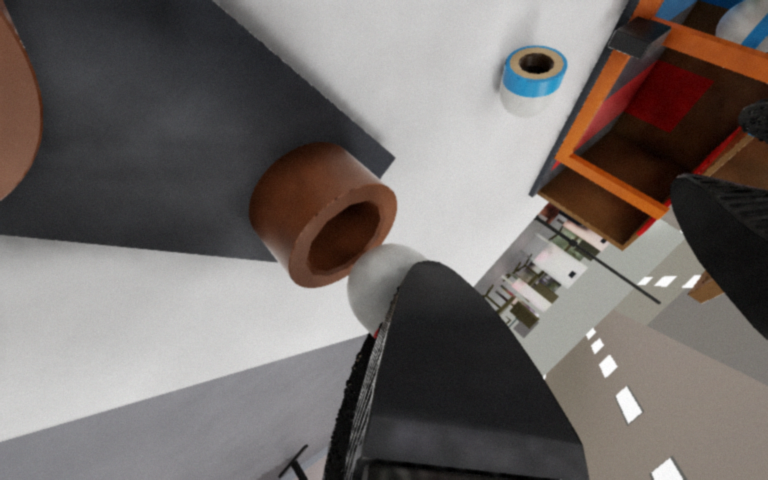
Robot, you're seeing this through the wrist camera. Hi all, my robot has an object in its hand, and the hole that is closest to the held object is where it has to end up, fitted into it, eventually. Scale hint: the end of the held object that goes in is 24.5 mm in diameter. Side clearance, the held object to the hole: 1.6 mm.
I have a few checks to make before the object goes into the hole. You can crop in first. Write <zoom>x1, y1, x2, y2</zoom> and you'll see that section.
<zoom>270, 150, 440, 320</zoom>
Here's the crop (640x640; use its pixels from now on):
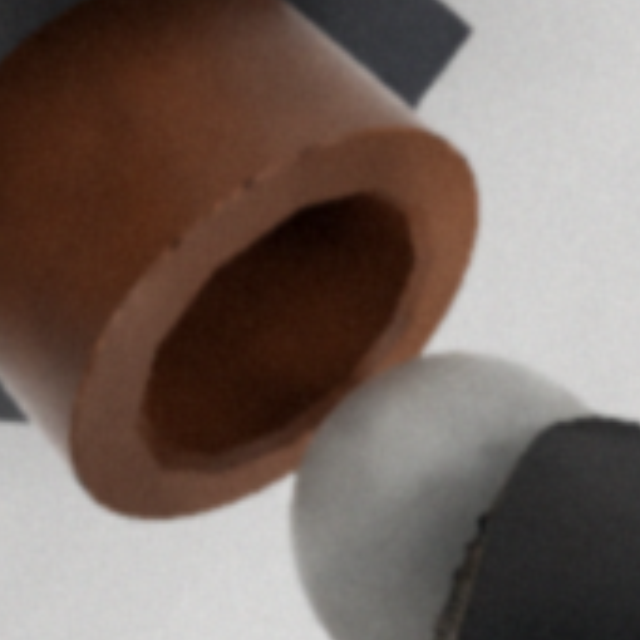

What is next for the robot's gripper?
Tilt the object's tail end 9.9° toward the camera, pivoting on its leading end. Then push it straight in.
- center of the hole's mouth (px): x=295, y=339
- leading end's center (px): x=344, y=405
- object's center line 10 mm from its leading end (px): x=430, y=491
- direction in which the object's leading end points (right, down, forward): [-0.70, -0.67, 0.27]
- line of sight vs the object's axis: 73.9°
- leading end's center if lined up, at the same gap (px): x=352, y=398
